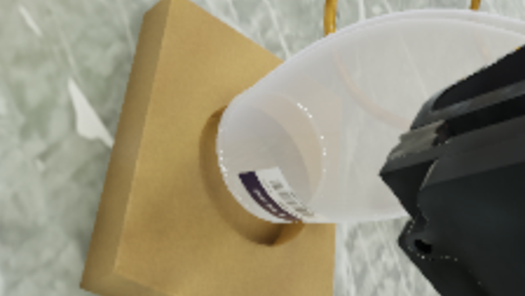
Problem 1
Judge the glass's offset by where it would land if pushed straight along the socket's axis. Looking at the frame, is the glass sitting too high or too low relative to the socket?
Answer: Too high
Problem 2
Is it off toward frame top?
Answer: Yes
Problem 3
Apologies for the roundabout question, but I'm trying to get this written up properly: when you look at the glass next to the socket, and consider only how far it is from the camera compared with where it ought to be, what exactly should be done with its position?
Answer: Move it closer to the camera
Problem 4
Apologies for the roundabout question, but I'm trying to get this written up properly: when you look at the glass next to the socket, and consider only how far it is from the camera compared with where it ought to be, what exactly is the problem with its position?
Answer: It's too far from the camera
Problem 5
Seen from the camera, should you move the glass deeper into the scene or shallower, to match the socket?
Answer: Shallower
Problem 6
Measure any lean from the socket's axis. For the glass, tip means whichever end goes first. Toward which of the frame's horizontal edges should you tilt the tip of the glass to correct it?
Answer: Toward the bottom edge
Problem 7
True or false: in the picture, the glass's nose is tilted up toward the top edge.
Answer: True
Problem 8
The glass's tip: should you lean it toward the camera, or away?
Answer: toward
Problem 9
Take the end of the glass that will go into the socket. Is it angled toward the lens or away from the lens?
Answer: Away from the lens
